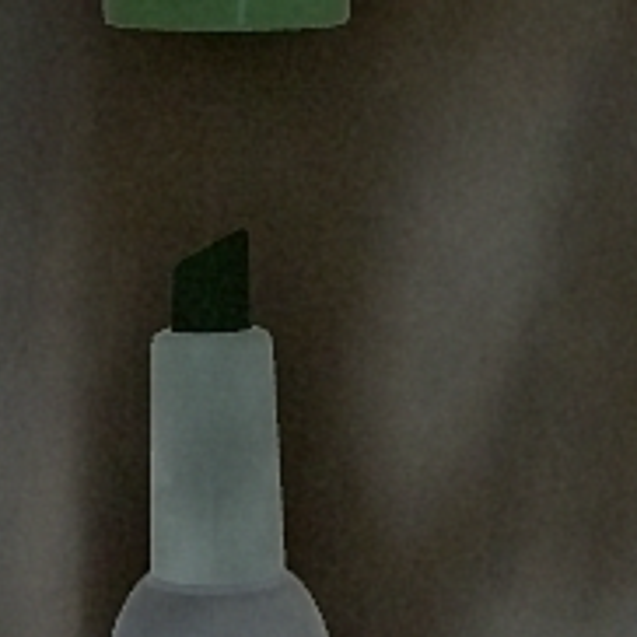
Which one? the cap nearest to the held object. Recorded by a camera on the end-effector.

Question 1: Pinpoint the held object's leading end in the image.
[222, 228]

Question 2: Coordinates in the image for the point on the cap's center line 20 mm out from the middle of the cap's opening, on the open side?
[224, 333]

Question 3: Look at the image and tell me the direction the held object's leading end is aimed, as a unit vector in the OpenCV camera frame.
[-0.03, -0.96, -0.28]

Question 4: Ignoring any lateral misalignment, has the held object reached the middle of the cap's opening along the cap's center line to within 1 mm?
no

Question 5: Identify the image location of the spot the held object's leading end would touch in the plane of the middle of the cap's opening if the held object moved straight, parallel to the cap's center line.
[223, 25]

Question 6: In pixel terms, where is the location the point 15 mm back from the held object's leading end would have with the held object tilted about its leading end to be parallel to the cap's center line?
[221, 451]

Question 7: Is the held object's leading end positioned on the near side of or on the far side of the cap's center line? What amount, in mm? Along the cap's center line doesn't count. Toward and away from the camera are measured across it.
Unclear from this view: somewhere between 9 mm to the near side and 6 mm to the far side. A closer look or another angle would help.

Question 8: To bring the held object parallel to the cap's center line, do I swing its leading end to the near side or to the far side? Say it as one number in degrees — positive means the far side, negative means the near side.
-6

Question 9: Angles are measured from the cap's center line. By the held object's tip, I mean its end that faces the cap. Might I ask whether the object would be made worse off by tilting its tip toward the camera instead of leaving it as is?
No

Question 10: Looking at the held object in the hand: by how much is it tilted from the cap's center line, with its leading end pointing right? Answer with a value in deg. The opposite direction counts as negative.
-2
